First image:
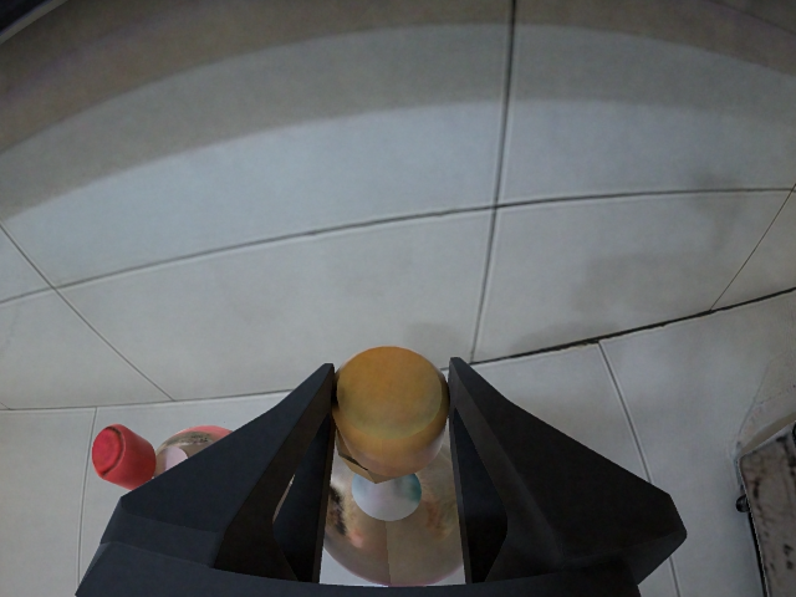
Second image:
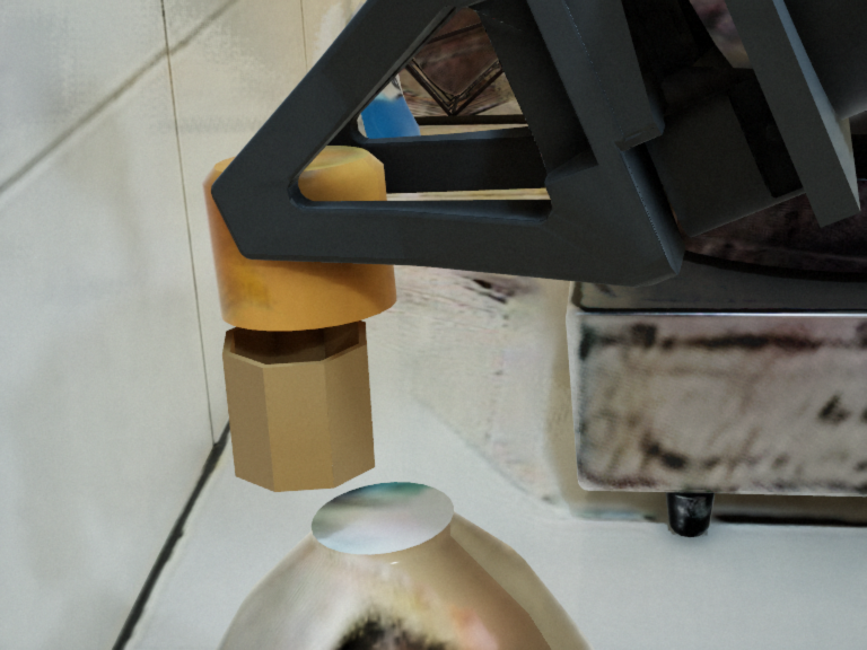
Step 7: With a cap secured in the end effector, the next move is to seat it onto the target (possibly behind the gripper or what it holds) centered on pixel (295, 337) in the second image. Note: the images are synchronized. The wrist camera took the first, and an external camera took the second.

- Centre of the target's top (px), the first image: (372, 430)
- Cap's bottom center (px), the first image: (393, 428)
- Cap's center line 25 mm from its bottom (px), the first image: (394, 396)
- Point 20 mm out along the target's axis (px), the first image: (363, 409)
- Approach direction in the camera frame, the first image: [0.07, 0.59, 0.80]
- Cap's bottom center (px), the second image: (309, 305)
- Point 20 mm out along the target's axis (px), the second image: (286, 236)
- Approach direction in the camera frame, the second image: [0.05, 0.92, 0.38]
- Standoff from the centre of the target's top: 3 mm
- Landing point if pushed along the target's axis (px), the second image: (310, 322)
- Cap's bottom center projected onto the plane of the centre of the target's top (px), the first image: (394, 431)
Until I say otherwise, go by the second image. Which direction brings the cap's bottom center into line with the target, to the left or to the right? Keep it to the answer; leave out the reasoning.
Left
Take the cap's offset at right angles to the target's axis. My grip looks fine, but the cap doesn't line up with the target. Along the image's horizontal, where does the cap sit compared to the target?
To the right of it.
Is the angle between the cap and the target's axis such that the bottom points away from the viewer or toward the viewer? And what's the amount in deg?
Toward, 6.3°
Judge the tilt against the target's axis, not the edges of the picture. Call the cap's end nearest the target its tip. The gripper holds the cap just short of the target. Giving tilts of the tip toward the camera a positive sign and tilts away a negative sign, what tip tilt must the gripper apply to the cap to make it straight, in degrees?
-6.3°
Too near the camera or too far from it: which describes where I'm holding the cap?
Too far from it.
